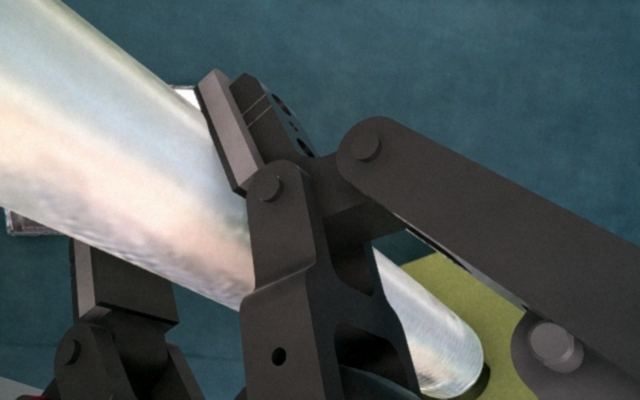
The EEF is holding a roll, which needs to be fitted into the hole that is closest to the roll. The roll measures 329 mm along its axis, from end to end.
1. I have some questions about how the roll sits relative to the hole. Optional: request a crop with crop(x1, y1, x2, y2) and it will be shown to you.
crop(400, 250, 550, 400)
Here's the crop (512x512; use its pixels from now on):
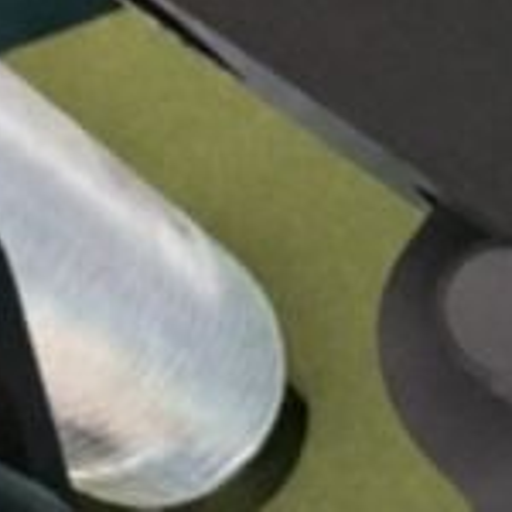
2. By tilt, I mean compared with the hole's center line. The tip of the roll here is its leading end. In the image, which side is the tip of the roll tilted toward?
Right
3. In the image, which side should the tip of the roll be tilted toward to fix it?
Left
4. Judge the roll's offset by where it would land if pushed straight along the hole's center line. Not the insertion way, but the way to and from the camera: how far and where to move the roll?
1.3 mm closer to the camera
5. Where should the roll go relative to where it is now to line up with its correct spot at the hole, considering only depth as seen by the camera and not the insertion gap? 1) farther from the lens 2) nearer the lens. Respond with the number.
2
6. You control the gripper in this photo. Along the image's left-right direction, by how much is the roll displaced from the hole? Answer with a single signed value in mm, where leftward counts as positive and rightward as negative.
-1.3 mm
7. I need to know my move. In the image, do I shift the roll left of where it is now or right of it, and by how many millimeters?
Left of it, 1.3 mm
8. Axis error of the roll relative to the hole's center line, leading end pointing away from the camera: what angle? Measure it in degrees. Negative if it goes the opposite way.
1
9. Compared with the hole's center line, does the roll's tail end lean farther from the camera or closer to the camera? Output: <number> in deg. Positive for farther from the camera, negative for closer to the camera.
-1
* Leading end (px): (156, 369)
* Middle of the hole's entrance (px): (158, 398)
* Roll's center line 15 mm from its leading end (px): (108, 340)
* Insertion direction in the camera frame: [0.34, 0.60, 0.73]
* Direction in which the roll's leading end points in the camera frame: [0.57, 0.45, 0.69]
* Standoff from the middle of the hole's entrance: 5.8 mm
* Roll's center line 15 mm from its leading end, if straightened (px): (135, 324)
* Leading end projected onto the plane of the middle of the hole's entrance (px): (163, 385)
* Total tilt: 15°
